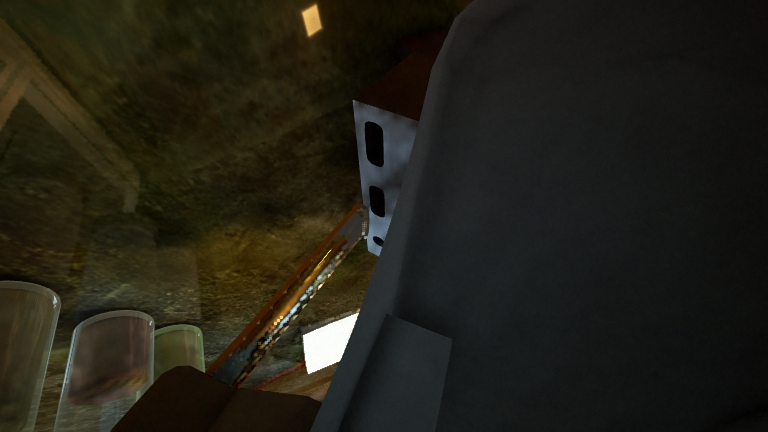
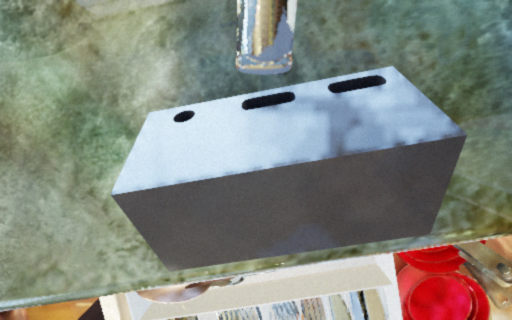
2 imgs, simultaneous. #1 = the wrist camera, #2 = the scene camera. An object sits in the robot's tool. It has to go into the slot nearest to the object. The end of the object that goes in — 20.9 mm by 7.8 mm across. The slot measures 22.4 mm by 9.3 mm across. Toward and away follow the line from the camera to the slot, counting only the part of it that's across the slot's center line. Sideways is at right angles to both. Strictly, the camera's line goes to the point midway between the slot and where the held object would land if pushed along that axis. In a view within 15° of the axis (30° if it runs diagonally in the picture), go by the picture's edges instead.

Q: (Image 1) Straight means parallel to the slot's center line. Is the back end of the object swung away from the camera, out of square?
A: No
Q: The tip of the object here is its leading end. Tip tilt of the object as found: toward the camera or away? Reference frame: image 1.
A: As found, the tip is tilted 14° away from the camera.
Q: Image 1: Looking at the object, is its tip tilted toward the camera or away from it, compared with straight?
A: away
